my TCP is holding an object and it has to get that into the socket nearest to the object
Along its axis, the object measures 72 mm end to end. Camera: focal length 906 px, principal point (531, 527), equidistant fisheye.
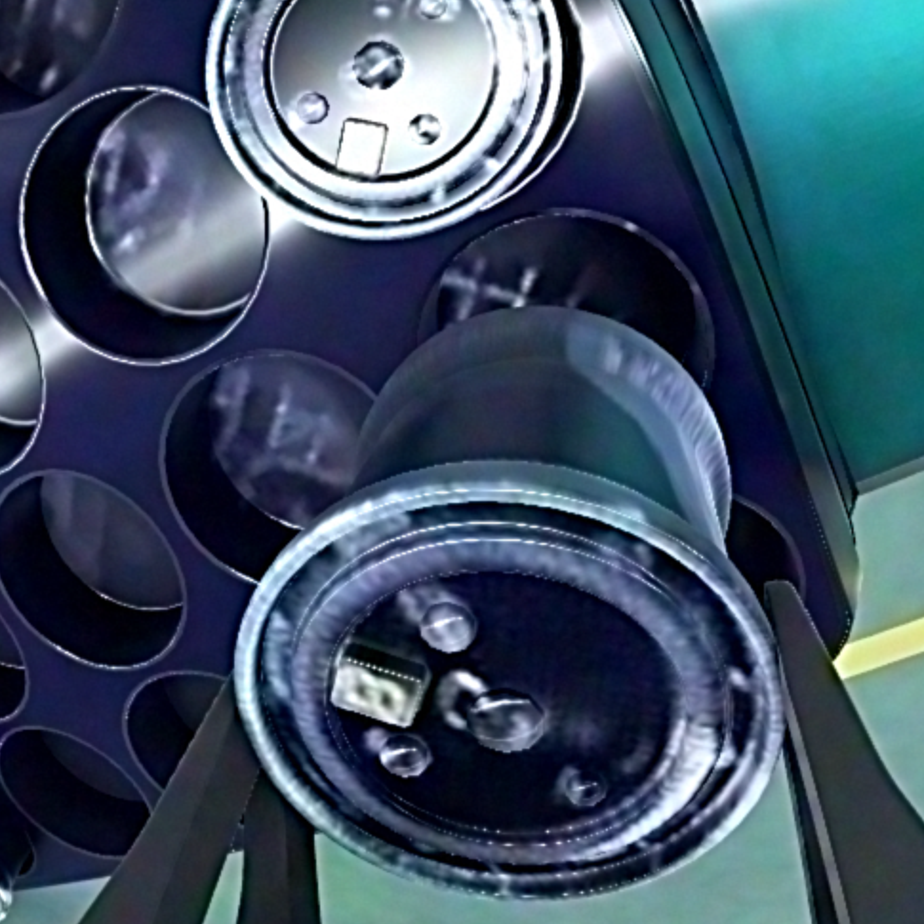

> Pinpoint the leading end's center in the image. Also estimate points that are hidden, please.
(542, 479)
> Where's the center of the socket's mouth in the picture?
(559, 357)
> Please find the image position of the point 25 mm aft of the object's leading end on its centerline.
(532, 545)
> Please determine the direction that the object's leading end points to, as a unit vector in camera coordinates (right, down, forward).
[0.08, -0.50, 0.86]
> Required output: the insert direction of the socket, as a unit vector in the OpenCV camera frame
[0.07, -0.50, 0.86]
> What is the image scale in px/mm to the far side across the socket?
3.8
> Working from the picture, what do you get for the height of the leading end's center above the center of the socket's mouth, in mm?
56.2
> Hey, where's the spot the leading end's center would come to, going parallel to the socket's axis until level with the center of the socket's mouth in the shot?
(555, 377)
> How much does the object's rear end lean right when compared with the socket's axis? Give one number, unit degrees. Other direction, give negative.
-1
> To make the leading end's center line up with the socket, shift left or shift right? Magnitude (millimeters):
0.6 mm right
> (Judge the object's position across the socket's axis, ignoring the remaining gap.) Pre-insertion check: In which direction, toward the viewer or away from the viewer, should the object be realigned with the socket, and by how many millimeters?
Toward the viewer, 5.4 mm
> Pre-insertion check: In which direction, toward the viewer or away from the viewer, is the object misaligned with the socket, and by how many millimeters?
Away from the viewer, 5.4 mm
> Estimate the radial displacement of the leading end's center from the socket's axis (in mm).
5.4
